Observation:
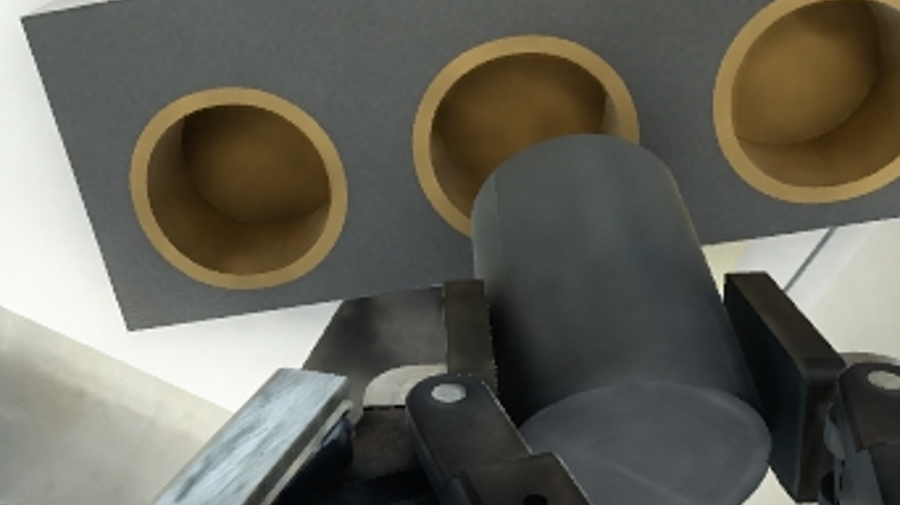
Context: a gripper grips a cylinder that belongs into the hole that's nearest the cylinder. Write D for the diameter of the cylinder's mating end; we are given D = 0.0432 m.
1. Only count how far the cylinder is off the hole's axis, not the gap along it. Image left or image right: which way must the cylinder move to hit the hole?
Image left
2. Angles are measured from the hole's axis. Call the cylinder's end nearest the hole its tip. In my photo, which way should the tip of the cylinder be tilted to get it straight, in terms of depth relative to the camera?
Away from the camera
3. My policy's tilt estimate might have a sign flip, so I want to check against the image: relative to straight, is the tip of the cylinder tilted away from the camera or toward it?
The tip is tilted toward the camera.
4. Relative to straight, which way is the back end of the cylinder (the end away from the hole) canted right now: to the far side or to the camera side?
Far side
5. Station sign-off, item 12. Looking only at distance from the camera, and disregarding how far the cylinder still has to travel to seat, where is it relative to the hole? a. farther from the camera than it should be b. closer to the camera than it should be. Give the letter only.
a
